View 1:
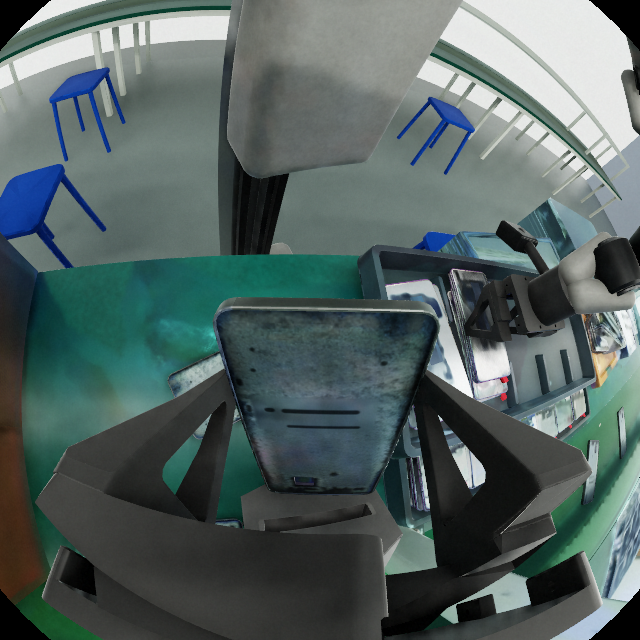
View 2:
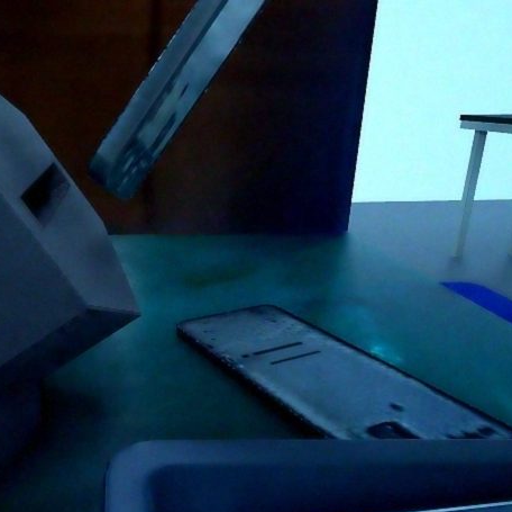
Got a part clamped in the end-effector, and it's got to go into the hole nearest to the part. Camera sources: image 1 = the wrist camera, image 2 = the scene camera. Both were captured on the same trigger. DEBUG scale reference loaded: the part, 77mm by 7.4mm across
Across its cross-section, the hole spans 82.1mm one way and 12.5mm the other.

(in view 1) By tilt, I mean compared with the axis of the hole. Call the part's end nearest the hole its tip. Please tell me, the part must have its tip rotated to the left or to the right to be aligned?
To the left.

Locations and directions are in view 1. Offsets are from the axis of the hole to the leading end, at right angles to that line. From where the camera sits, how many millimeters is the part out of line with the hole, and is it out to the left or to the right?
1.6 mm, to the left

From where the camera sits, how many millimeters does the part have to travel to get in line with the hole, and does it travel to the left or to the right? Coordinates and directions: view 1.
1.6 mm, to the right

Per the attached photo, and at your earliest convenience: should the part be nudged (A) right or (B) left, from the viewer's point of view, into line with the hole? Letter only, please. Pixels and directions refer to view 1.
A

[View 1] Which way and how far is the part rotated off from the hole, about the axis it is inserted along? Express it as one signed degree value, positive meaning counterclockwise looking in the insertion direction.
-16°

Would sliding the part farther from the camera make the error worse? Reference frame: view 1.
Yes

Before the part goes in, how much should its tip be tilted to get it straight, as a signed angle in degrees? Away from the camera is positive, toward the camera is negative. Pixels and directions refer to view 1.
-21°

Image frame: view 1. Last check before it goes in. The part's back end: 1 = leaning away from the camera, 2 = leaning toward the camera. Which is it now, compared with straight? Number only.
2
